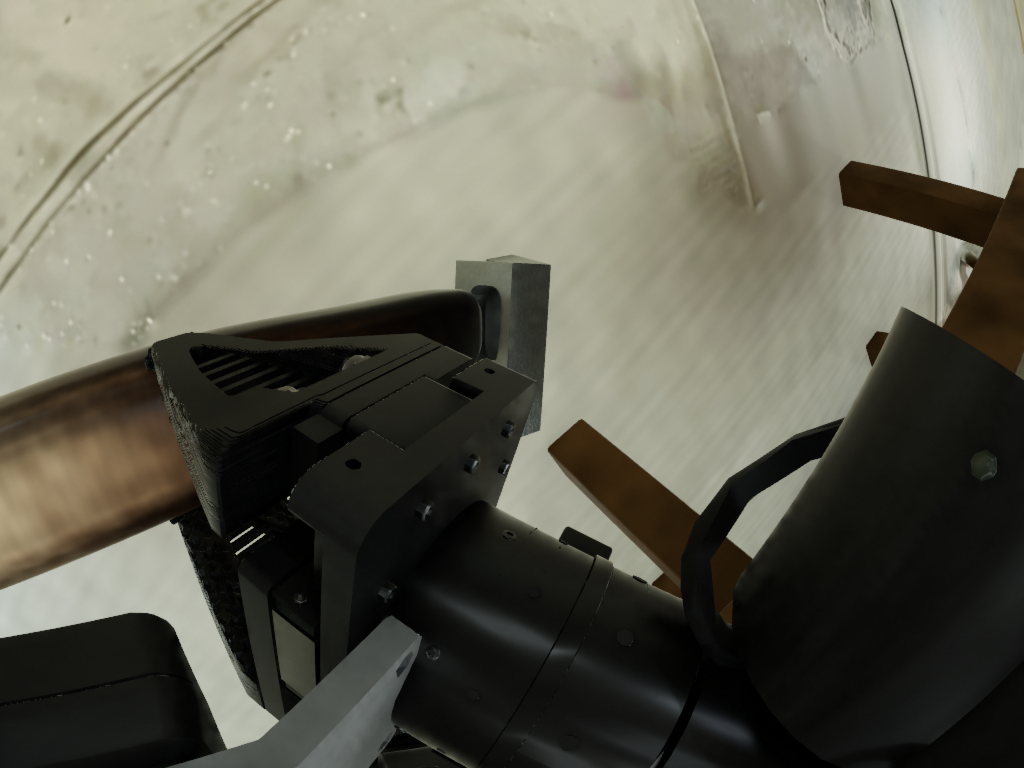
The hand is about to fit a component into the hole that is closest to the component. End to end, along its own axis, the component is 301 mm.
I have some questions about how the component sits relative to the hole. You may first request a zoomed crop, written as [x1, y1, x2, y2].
[380, 250, 540, 410]
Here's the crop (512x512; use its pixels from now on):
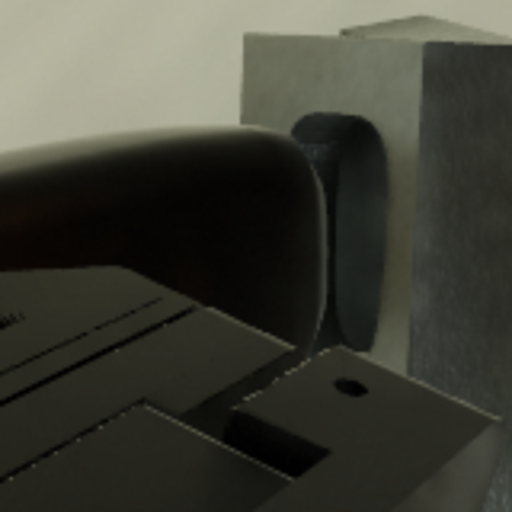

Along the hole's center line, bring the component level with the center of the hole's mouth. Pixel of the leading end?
[339, 239]

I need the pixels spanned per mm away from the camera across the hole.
4.4

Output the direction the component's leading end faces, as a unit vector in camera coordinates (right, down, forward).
[0.55, -0.28, 0.79]

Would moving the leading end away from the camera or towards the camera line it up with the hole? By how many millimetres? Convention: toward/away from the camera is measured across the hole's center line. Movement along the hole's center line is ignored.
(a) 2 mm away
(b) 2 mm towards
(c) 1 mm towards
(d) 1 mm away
a

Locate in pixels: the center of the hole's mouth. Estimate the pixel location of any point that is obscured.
[329, 241]

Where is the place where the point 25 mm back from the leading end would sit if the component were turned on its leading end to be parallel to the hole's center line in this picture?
[169, 255]

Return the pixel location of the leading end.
[292, 243]

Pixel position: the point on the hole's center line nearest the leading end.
[282, 245]

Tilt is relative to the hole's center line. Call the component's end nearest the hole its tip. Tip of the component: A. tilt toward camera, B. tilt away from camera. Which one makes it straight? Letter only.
A

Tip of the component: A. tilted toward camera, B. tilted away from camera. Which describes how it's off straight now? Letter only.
B
